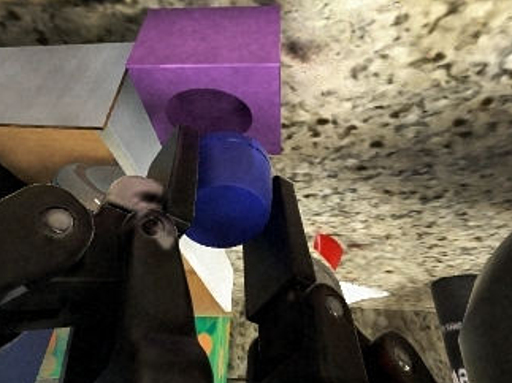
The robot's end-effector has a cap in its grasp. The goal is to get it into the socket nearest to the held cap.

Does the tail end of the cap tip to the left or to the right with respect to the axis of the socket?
Right

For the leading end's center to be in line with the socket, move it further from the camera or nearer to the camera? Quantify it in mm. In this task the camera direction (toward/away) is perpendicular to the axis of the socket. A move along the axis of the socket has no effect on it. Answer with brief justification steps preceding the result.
Leading end at [223, 167], socket at [208, 117]
Gap along the axis ≈ 19.6 mm
Pushed straight in, it lands at [229, 121]
Its miss has a component of 1.5 px further from the camera
Scale that way ≈ 1.59 px/mm
Offset = 1.5 / 1.59 = 0.9 mm
=> 0.9 mm nearer

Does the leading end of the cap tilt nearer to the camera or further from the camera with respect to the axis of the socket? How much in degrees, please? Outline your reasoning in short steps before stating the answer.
If it were straight, the cap would be seen about 61° from end-on
It's seen about 40° from end-on
Its tail end leans 61 - 40 = 21° nearer to the camera, so its leading end points further from the camera
=> 21° further

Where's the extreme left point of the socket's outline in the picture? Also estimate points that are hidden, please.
[164, 111]

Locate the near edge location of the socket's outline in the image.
[212, 88]

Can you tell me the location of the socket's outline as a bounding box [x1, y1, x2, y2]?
[165, 88, 252, 141]

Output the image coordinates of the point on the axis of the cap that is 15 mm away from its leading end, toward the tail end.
[223, 201]

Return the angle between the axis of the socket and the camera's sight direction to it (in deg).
53

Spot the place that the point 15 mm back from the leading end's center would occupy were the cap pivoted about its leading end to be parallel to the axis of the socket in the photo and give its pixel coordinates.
[218, 211]

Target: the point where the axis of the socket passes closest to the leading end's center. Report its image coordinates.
[200, 163]
